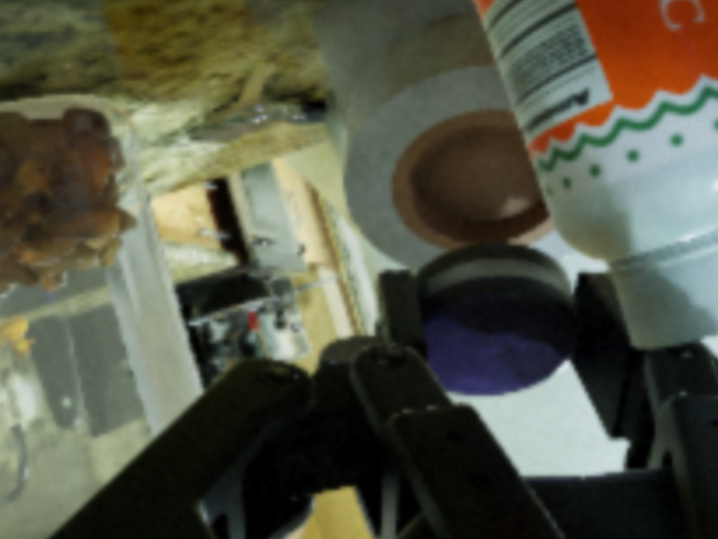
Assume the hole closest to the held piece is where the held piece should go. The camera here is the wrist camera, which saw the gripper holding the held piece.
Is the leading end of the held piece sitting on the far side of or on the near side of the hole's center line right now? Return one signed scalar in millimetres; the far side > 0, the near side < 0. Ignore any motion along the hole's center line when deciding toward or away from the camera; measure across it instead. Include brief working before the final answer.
Leading end at (487, 300), hole at (487, 188)
Gap along the axis ≈ 31.7 mm
Pushed straight in, it lands at (476, 206)
Its miss has a component of 16.9 px to the far side
Scale that way ≈ 2.85 px/mm
Offset = 16.9 / 2.85 = 5.9 mm
=> 5.9
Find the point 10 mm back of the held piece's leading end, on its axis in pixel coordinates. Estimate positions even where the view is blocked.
(491, 334)
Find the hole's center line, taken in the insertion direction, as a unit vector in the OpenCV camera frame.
[0.03, -0.70, 0.72]
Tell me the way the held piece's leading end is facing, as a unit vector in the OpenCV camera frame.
[0.02, -0.70, 0.71]
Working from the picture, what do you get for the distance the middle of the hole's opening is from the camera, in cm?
19.9 cm
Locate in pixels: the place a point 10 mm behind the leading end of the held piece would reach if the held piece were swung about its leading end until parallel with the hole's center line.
(490, 334)
